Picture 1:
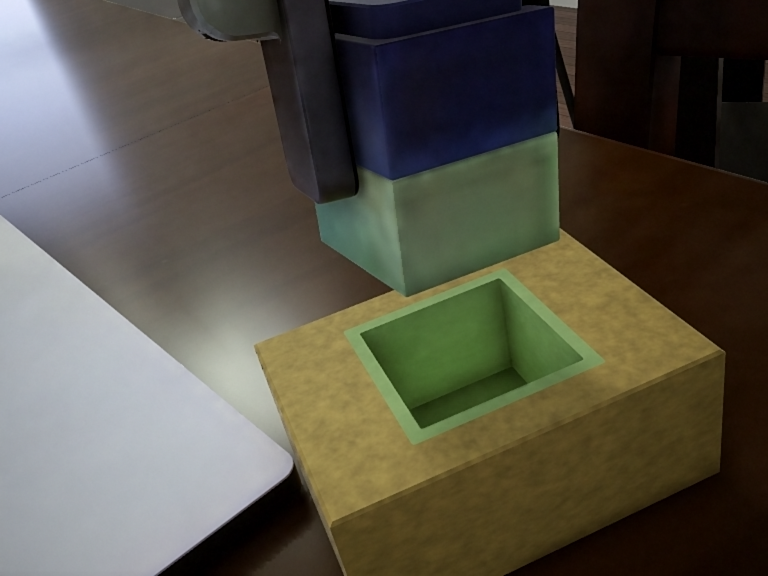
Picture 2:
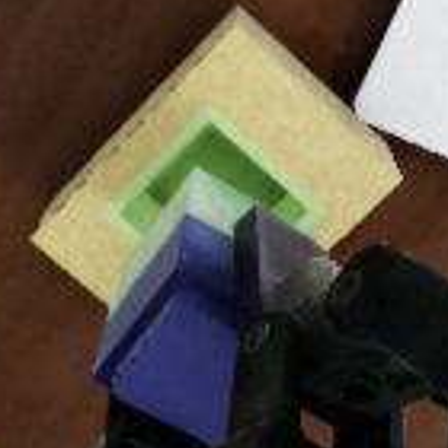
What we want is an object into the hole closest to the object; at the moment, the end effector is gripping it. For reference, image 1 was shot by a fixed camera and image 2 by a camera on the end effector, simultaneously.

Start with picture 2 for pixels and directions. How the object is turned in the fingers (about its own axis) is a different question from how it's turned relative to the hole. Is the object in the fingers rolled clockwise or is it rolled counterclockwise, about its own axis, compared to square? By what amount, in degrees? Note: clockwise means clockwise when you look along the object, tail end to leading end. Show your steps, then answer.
Across its leading end, its midline runs from [156, 218] to [278, 286]
Square in the fingers, that would run from [163, 210] to [271, 294]
So it's rolled about 9° counterclockwise
=> 9° counterclockwise
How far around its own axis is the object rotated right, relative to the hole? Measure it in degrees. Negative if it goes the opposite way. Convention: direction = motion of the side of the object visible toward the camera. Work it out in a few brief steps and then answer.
Across its leading end, its midline runs from [156, 218] to [278, 286]
Matched to the hole, that would run from [163, 209] to [270, 294]
So it's rolled about 10° left
=> -10
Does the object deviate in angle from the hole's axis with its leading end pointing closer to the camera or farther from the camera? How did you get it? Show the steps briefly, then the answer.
Leading end at [218, 253]
30 mm back along its center line: [209, 336]
If it were straight, that would be at [211, 316]
The difference has a component of 20.5 px farther from the camera
At about 4.55 px/mm, that's 20.5 / 4.55 = 4.5 mm
Its tail end leans asin(4.5 / 30) = 9° that way, so its leading end points closer to the camera
=> Closer
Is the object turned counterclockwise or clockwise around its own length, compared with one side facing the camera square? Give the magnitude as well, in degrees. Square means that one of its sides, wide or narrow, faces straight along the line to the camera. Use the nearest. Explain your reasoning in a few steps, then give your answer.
Across its leading end, its midline runs from [156, 218] to [278, 286]
Square to the camera, that would run from [146, 245] to [290, 260]
So it's rolled about 27° clockwise
=> 27° clockwise
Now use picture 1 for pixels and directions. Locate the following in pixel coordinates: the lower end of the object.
[435, 241]
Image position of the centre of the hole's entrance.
[464, 345]
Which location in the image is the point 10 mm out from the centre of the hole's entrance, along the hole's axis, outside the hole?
[457, 304]
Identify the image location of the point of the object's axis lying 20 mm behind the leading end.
[424, 134]
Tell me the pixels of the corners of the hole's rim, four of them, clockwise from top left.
[359, 333], [499, 277], [584, 359], [421, 429]
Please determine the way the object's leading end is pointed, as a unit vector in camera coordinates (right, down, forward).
[0.12, 0.89, 0.44]
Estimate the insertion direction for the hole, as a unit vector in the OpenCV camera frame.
[0.20, 0.81, 0.55]
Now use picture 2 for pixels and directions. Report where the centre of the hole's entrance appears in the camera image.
[213, 212]
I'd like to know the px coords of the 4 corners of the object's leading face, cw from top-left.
[194, 164], [319, 237], [239, 332], [120, 267]
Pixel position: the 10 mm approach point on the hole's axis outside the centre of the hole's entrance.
[211, 228]
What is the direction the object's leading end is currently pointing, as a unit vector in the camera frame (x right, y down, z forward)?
[0.01, -0.35, 0.94]
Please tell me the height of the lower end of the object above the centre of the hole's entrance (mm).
24.0
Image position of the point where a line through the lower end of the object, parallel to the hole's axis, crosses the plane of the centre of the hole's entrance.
[222, 214]
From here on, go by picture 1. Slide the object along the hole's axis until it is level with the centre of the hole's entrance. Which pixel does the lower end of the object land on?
[455, 343]
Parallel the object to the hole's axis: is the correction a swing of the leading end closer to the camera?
No
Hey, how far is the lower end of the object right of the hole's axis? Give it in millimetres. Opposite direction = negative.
-1.8
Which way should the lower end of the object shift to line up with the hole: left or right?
Right
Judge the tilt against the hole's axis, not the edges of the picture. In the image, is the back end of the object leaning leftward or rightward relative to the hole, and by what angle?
Rightward, 5°
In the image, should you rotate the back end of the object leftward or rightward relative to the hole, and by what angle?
Leftward, 5°
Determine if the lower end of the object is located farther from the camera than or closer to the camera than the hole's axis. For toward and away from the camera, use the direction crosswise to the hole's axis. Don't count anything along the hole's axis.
Farther
